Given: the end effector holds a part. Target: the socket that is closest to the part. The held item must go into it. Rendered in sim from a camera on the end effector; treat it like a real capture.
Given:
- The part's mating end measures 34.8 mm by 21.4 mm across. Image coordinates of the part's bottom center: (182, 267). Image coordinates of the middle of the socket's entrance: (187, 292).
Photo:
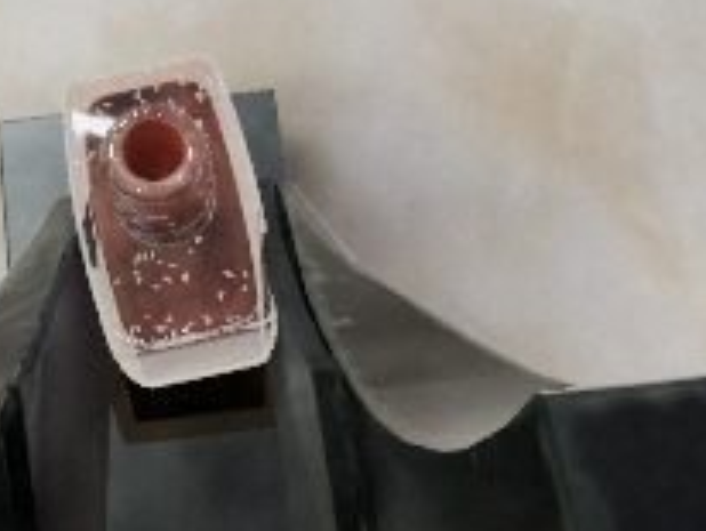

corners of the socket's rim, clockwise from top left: (96, 183), (248, 165), (282, 404), (121, 424)
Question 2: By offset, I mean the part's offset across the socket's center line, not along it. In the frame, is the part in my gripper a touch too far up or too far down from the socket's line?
up
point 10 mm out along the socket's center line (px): (186, 278)
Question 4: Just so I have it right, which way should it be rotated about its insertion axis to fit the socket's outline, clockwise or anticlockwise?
Clockwise
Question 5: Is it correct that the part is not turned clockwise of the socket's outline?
Yes
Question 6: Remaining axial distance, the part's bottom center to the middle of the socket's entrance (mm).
Can't tell exactly from nearly end-on: probably 3 to 20 mm. A side view would help.
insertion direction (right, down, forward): [0.02, 0.34, 0.94]
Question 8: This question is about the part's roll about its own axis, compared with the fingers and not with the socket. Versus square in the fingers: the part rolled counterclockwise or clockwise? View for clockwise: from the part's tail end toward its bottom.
counterclockwise
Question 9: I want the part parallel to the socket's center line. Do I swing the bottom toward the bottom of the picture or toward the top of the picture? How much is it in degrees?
up, 3 degrees
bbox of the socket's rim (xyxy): [96, 165, 282, 424]
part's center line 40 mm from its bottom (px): (156, 165)
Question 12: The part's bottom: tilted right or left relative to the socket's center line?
right
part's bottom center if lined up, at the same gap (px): (186, 280)
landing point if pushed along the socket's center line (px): (183, 279)
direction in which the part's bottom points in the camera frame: [0.08, 0.39, 0.92]
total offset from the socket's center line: 2.0 mm
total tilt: 5 degrees
